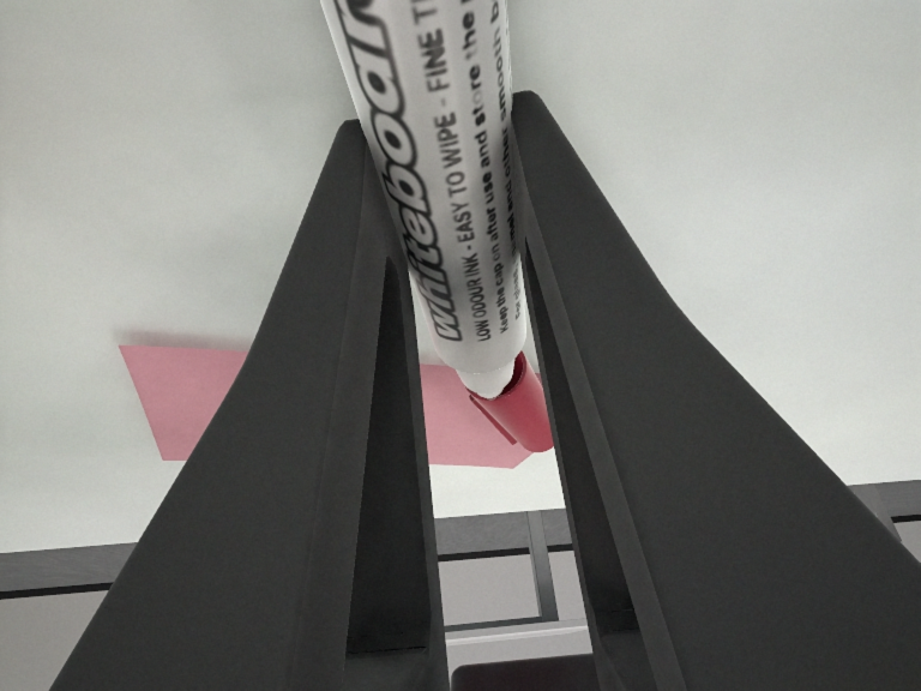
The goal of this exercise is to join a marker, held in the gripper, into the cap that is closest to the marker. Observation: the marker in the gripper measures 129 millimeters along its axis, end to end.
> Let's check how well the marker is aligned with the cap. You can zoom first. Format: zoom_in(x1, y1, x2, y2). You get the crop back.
zoom_in(380, 310, 640, 570)
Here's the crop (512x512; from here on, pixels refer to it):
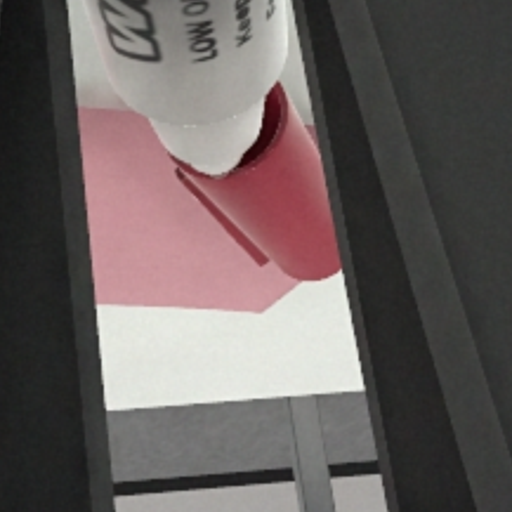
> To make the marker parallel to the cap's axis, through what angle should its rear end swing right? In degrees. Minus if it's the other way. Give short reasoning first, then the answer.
Leading end at (219, 175)
20 mm back along its center line: (201, 78)
If it were straight, that would be at (153, 96)
The difference has a component of 46.8 px right
At about 10.27 px/mm, that's 46.8 / 10.27 = 4.6 mm
Its rear end leans asin(4.6 / 20) = 13° that way, so its leading end points left
=> -13
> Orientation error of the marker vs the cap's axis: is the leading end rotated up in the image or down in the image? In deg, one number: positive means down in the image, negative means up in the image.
4
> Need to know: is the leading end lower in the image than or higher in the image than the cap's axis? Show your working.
Leading end at (219, 175), cap at (222, 116)
Gap along the axis ≈ 4.5 mm
Pushed straight in, it lands at (232, 190)
Its miss has a component of 74.7 px down in the image
Scale that way ≈ 8.01 px/mm
Offset = 74.7 / 8.01 = 9.3 mm
=> Lower
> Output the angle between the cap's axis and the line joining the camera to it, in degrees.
31°
